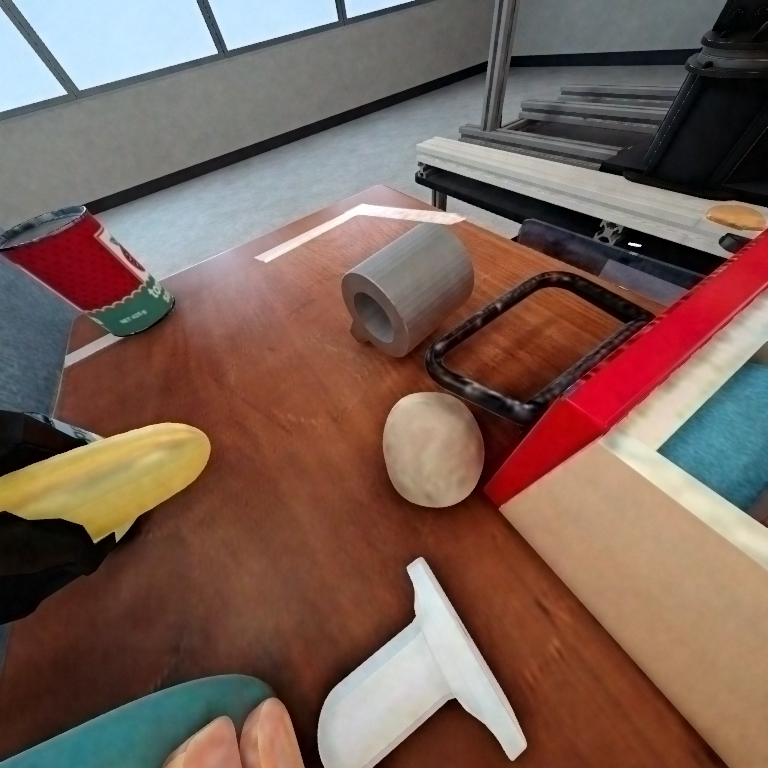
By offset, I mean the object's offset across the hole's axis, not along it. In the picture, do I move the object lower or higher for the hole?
Move it lower in the picture.

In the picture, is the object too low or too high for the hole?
It's too high in the picture.

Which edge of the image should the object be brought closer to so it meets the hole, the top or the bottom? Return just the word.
bottom

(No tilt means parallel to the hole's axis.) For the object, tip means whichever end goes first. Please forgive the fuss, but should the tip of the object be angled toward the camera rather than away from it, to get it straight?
Yes

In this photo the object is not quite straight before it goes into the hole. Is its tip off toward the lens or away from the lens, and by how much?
Away from the lens, 15°

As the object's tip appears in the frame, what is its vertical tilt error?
Tip tilted down

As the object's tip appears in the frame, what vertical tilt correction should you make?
Tip tilted up
